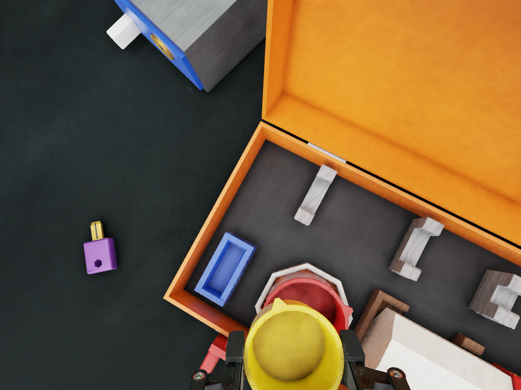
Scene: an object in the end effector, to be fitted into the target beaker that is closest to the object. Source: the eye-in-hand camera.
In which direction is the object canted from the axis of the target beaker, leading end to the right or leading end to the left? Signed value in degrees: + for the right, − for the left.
-4
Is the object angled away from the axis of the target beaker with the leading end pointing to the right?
no
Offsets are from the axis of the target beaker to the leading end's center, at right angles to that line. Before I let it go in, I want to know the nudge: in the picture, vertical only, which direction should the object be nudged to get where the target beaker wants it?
Up
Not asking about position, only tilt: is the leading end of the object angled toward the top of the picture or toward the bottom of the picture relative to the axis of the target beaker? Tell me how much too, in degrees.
down, 7°
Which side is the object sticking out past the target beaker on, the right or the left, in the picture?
left
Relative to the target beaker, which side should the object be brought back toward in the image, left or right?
Right
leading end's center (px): [288, 341]
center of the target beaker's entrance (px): [304, 322]
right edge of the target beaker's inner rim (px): [344, 323]
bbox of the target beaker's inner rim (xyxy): [265, 282, 344, 364]
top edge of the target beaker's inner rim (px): [303, 281]
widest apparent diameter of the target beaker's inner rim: 83 px
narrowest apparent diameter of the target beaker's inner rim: 78 px
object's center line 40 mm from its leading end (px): [293, 356]
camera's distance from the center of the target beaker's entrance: 23.2 cm
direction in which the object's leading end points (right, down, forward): [0.02, 0.25, 0.97]
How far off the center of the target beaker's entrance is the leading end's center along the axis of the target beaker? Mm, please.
Hard to tell from nearly end-on: probably 11 to 35 mm. A side view would settle it.
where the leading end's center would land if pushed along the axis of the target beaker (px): [288, 334]
